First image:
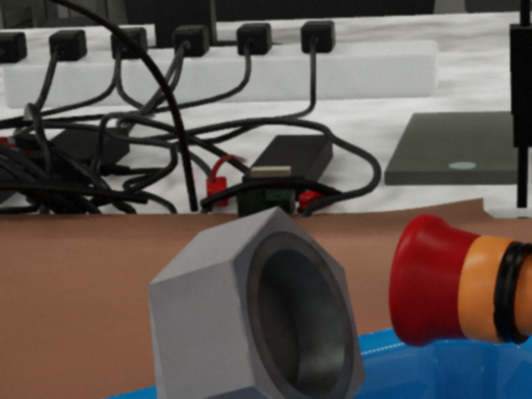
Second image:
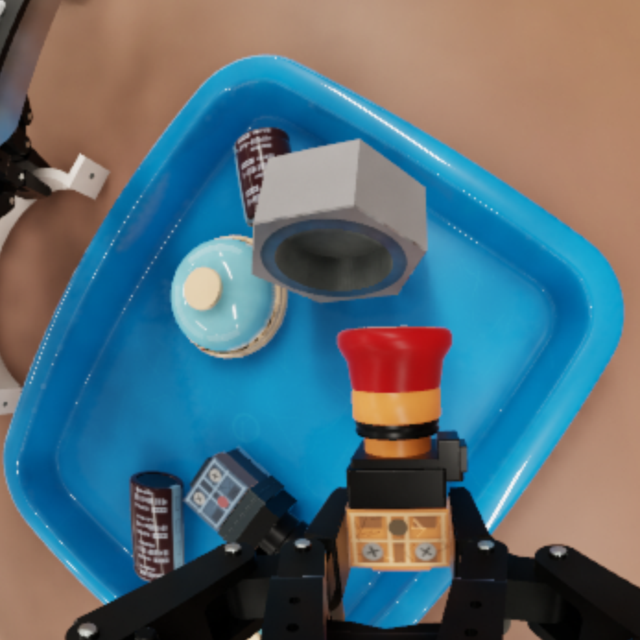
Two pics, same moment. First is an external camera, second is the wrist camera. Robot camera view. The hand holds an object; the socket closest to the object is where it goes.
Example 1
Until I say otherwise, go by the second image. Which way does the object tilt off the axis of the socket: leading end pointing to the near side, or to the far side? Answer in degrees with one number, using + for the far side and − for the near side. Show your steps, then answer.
If it were straight, the object would be seen about 67° from end-on
It's seen about 89° from end-on
Its rear end leans 89 - 67 = 22° to the far side, so its leading end points to the near side
Final answer: -22

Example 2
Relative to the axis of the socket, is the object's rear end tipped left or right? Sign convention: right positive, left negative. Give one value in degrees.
3
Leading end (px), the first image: [408, 278]
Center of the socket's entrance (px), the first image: [302, 322]
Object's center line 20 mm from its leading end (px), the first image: [475, 287]
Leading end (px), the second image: [394, 326]
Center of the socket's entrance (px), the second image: [333, 263]
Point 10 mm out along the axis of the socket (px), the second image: [331, 287]
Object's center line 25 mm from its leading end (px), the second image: [396, 401]
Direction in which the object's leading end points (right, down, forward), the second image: [-0.02, -1.00, 0.05]
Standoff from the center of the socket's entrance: 25.0 mm
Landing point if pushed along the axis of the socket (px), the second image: [394, 262]
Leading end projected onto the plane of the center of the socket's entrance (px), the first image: [336, 299]

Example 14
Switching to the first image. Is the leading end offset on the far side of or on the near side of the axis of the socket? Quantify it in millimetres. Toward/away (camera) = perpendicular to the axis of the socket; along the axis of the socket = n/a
21.8 mm to the far side

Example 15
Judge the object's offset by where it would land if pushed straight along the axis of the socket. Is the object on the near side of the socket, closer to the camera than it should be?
No
